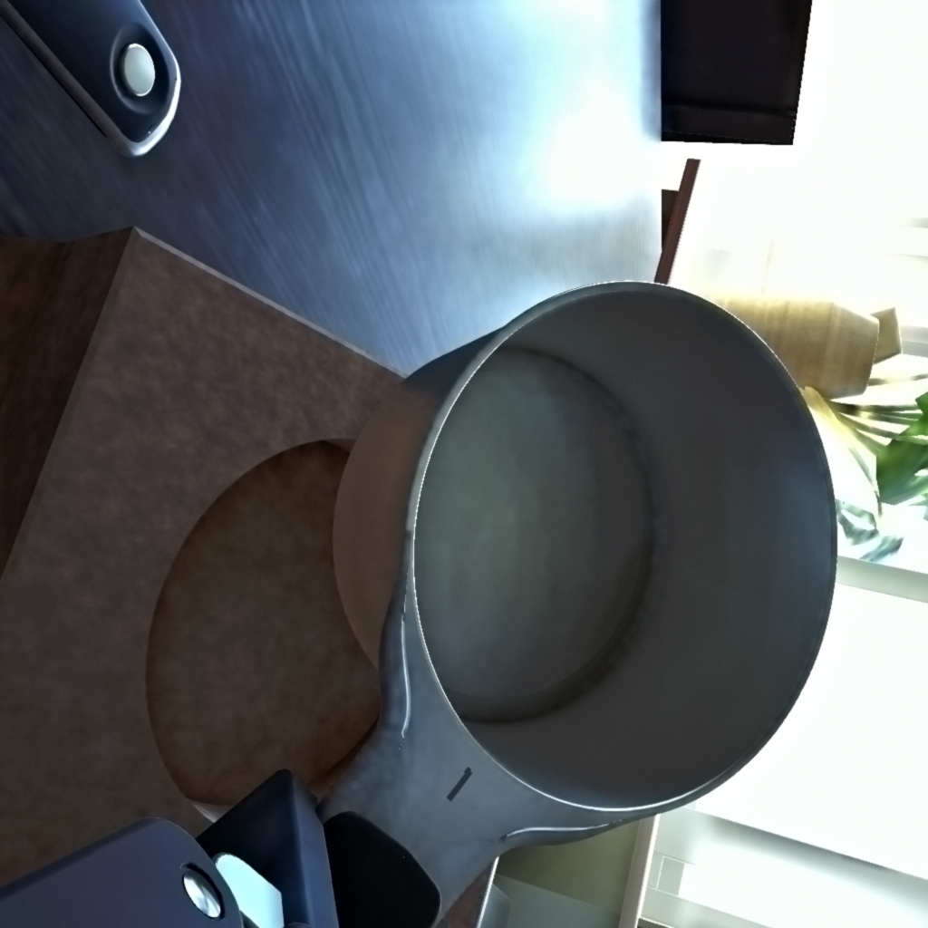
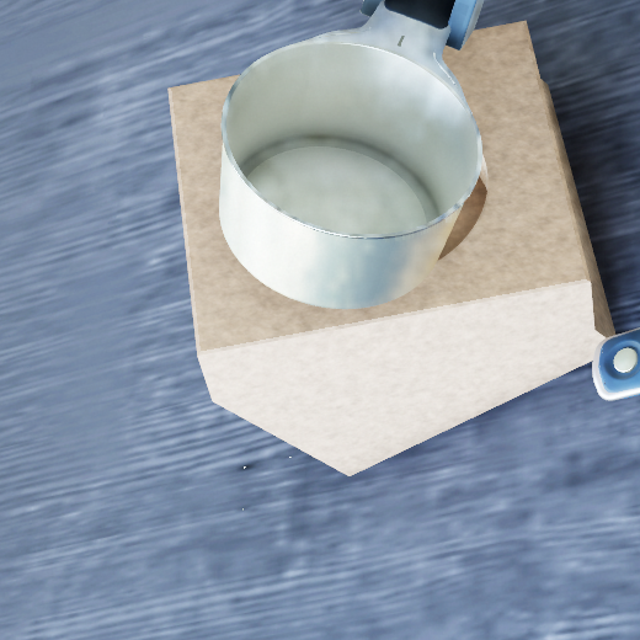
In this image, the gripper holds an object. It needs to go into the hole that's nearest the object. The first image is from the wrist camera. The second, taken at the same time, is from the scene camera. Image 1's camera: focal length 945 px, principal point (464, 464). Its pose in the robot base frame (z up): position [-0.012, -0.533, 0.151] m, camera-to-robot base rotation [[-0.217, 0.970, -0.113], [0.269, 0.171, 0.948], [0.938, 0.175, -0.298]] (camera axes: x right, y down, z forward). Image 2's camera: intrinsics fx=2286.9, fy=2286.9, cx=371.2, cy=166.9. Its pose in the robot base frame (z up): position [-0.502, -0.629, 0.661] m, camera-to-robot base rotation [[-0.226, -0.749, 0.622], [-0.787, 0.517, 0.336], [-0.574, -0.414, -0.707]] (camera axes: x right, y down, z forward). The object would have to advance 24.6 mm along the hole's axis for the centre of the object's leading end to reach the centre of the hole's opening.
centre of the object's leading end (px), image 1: (510, 533)
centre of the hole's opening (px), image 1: (336, 638)
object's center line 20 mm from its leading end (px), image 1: (564, 538)
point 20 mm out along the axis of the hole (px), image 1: (398, 659)
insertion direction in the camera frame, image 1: [-0.69, -0.07, 0.72]
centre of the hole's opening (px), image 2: (372, 187)
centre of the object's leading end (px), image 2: (331, 221)
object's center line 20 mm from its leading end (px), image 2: (340, 183)
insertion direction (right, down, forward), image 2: [0.12, 0.61, 0.78]
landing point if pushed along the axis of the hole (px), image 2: (341, 262)
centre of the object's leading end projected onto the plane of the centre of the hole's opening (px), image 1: (430, 519)
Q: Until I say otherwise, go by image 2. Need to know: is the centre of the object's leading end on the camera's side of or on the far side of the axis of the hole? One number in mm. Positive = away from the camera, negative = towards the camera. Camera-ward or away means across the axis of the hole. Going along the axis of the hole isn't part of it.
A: -29.9
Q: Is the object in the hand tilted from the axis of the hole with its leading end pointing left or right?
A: left
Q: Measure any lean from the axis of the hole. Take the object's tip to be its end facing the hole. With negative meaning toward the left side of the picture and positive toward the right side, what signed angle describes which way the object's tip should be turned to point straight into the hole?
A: +17°
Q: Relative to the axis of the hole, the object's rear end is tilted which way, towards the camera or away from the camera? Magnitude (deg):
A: 0°
